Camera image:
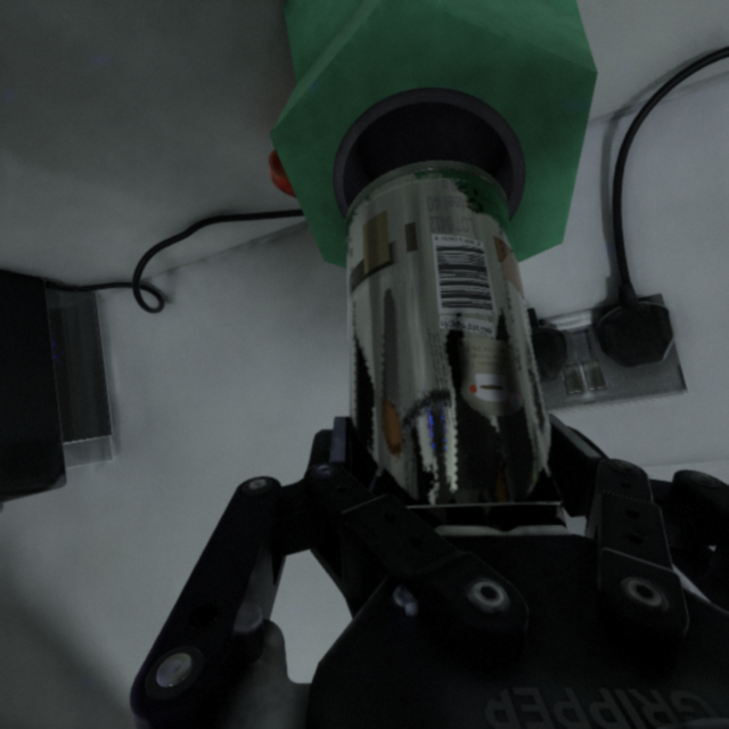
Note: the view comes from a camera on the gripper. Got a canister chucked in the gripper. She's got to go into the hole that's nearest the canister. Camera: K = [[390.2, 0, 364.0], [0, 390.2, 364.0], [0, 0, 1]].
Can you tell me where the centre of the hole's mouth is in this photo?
(424, 193)
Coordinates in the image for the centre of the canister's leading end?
(424, 227)
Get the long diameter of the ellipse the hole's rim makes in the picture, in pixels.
170 px
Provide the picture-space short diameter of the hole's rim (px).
154 px
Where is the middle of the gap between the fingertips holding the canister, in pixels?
(435, 427)
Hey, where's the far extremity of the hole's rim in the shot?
(416, 256)
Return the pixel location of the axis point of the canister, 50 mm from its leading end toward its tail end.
(433, 322)
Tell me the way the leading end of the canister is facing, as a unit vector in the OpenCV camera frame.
[-0.03, -0.93, 0.36]
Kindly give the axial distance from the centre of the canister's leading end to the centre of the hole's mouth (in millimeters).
14.7 mm
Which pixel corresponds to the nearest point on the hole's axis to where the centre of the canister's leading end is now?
(421, 213)
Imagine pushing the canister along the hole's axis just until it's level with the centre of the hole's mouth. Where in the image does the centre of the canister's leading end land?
(426, 207)
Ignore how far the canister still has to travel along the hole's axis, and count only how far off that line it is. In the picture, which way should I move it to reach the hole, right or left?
left
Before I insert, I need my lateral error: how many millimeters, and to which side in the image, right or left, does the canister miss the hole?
1.9 mm, right
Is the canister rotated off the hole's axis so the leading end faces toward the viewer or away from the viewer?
toward
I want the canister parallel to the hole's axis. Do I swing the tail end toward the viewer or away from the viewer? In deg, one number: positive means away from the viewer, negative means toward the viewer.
-10
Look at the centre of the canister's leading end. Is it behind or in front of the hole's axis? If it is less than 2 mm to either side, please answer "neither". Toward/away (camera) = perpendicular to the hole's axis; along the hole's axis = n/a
behind
